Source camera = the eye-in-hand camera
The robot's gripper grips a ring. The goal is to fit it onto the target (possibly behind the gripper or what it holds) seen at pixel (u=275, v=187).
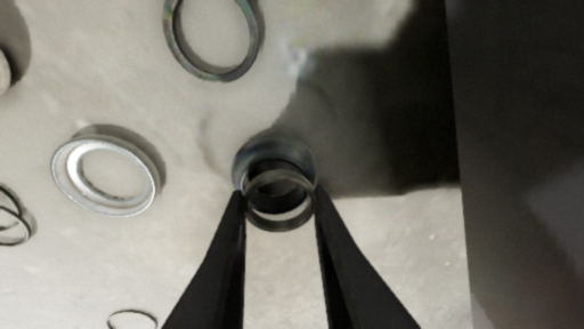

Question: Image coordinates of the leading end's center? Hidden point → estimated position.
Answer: [279, 198]
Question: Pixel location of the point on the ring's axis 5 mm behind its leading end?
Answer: [279, 205]
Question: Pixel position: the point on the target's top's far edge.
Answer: [276, 216]
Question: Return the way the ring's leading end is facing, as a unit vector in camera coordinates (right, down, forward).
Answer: [-0.09, -0.52, 0.85]
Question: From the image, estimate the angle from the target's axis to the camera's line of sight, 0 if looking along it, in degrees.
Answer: 33.6
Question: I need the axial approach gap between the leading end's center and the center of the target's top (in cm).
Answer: 0.5
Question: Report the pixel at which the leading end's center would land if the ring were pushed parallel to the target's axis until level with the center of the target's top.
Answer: [279, 193]
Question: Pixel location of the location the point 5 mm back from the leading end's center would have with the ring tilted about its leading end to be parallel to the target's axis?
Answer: [279, 205]
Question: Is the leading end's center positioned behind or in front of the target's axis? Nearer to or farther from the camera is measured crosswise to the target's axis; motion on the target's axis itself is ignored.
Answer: behind
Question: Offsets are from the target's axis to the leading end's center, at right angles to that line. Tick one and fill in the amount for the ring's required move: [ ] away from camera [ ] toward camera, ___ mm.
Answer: Toward camera, 4 mm
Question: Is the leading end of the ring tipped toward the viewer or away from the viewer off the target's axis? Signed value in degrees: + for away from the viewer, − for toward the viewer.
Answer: -4.0
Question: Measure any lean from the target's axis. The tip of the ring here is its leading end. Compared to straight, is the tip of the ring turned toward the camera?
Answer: Yes
